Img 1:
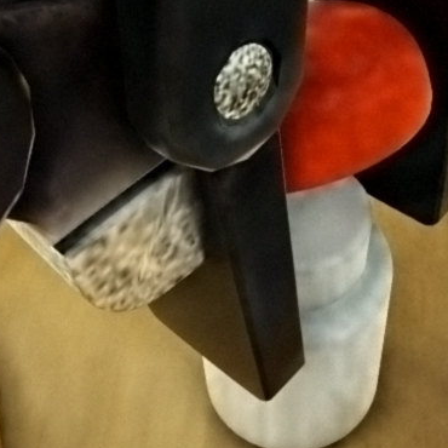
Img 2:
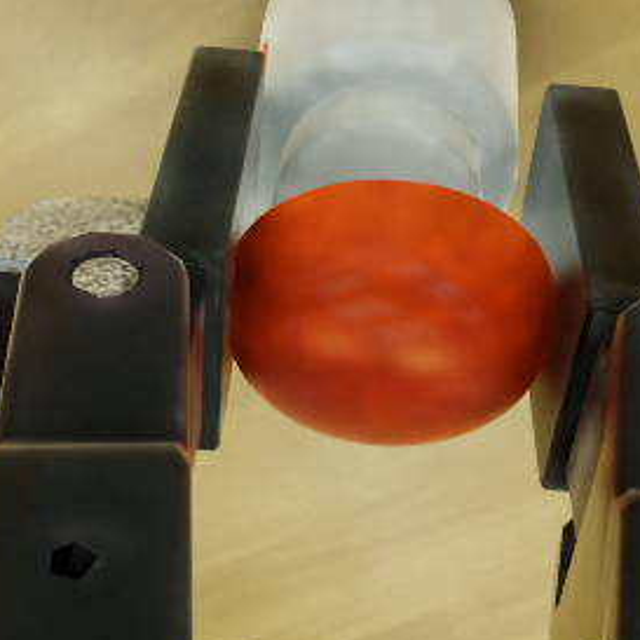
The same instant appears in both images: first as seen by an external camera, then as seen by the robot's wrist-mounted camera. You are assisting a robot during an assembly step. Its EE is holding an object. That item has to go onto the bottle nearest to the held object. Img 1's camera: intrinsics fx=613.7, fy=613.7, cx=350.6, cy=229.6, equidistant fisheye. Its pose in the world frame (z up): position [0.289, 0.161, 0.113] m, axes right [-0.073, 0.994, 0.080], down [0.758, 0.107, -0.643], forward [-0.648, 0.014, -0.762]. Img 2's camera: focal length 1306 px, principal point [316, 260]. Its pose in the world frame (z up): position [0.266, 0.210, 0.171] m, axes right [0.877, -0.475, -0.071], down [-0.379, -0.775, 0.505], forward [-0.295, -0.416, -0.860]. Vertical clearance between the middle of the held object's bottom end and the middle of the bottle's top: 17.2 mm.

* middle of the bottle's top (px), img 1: [292, 205]
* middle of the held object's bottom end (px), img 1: [302, 120]
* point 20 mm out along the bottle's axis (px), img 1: [295, 87]
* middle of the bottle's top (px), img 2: [376, 218]
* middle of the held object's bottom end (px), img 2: [389, 286]
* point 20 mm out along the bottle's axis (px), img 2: [369, 323]
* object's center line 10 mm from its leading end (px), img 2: [384, 377]
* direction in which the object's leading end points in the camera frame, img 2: [0.08, -0.77, 0.63]
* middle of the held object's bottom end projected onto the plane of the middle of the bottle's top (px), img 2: [393, 199]
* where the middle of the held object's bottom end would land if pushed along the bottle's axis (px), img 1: [299, 220]

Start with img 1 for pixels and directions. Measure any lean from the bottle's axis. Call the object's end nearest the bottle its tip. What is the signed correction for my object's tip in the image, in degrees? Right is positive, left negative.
-16°

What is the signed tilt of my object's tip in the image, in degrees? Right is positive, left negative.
16°

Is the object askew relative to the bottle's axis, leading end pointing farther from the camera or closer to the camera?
closer

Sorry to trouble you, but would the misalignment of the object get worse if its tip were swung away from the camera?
No

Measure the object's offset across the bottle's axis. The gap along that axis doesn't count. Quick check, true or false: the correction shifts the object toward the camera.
False

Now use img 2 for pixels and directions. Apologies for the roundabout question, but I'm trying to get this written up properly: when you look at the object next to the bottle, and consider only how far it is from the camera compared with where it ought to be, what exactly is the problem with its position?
It's too close to the camera

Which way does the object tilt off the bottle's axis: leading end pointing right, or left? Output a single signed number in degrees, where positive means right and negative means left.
0

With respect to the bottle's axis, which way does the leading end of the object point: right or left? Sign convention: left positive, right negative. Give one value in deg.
0
